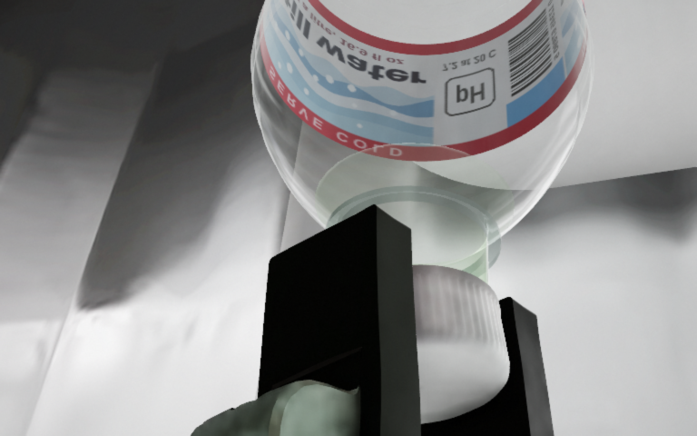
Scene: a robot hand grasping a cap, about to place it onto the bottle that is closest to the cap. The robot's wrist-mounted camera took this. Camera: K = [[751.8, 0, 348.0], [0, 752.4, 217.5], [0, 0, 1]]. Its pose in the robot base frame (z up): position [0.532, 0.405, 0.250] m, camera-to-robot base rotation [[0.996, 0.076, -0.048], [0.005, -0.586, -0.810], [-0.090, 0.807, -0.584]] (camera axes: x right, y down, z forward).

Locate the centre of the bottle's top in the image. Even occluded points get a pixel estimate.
[411, 247]

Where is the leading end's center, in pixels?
[407, 318]

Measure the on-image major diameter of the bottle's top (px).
177 px

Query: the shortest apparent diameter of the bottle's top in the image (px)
98 px

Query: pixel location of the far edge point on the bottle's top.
[409, 292]

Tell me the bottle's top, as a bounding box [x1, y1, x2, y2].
[323, 193, 500, 292]

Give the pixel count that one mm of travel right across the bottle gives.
6.3

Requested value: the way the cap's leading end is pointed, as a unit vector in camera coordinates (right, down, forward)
[-0.05, -0.77, 0.64]

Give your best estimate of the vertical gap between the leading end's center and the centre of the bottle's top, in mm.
12 mm

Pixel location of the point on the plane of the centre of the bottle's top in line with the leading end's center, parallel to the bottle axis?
[411, 249]

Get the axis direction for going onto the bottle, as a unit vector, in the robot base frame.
[0.00, 0.00, -1.00]

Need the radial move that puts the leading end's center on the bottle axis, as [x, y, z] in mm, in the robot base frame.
[0.0, 0.4, 0.0]

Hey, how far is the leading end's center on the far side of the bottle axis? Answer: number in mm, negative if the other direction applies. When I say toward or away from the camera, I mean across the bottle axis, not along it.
0

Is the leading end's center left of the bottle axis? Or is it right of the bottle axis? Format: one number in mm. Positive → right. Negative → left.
0

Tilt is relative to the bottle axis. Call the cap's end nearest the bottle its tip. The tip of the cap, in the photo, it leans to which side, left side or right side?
left

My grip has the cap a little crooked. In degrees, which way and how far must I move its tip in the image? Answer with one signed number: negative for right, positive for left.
-8°

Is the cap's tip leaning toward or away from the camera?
It's leaning away from the camera.

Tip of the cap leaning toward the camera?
No
